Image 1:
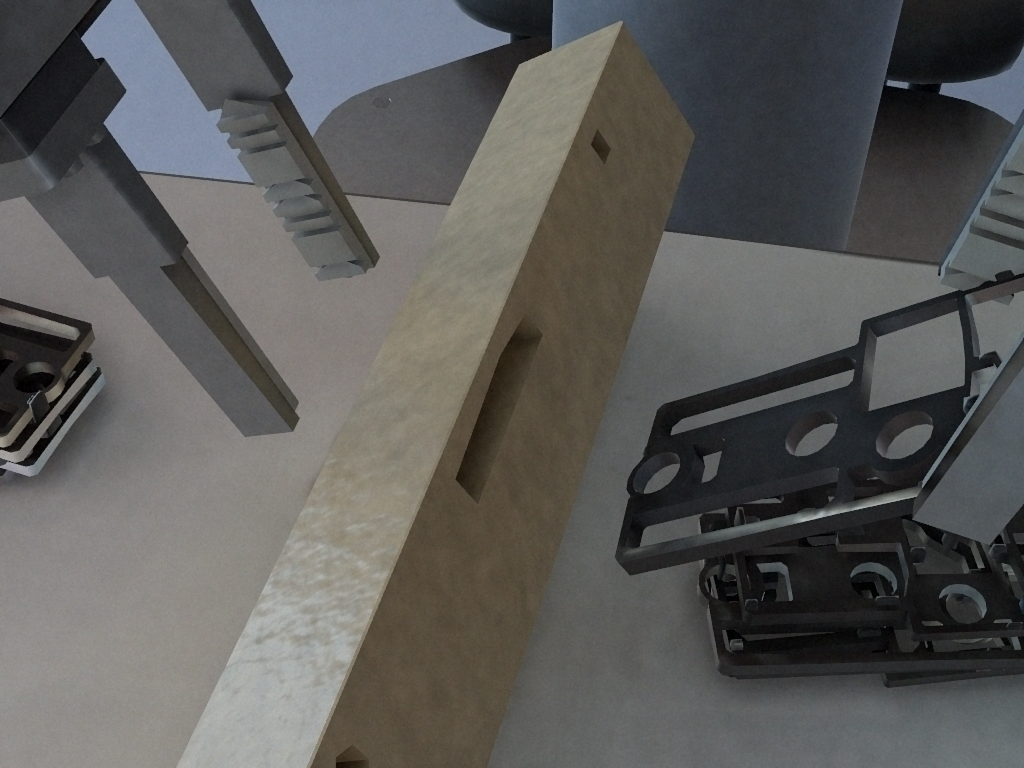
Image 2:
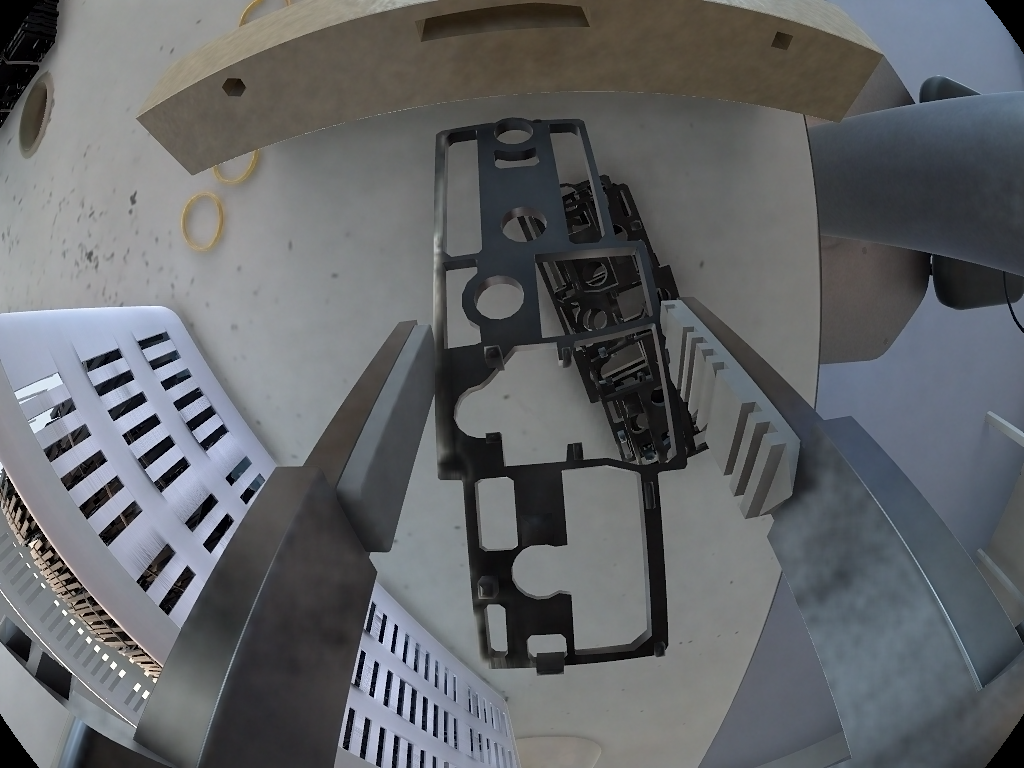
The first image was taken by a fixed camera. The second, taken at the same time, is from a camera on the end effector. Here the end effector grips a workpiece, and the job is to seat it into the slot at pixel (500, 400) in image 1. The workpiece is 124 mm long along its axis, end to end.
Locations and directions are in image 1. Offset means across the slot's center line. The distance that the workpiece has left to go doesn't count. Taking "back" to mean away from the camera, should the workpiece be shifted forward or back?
forward
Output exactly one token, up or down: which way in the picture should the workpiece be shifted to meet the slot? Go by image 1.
up
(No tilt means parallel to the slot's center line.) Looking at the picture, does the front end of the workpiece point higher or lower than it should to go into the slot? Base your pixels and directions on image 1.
lower
